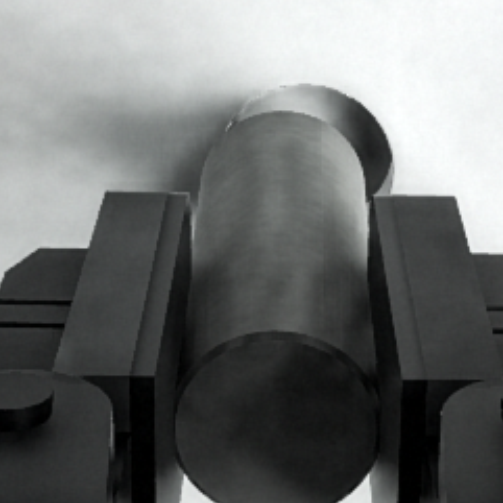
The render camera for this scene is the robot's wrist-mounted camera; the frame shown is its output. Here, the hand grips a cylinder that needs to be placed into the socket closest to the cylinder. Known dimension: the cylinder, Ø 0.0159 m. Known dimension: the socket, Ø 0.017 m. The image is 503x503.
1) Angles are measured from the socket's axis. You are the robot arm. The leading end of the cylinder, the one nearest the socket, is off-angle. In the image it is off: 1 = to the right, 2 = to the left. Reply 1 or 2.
2

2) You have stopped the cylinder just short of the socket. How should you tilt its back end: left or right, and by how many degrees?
Left, 4°

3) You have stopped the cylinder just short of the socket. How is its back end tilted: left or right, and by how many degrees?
Right, 4°

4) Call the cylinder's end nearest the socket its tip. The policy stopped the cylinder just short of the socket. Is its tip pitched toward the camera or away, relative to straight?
Its tip is pitched toward the camera.

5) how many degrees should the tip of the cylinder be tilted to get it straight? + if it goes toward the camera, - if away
-2°

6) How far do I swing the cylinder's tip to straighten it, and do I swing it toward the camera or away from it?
2°, away from the camera

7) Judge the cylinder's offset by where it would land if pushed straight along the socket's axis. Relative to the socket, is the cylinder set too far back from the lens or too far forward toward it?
Too far back from the lens, 1.1 mm.

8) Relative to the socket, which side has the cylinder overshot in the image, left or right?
Left

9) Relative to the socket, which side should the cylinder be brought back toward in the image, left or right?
Right

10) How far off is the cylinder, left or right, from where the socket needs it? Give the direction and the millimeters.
1.9 mm left
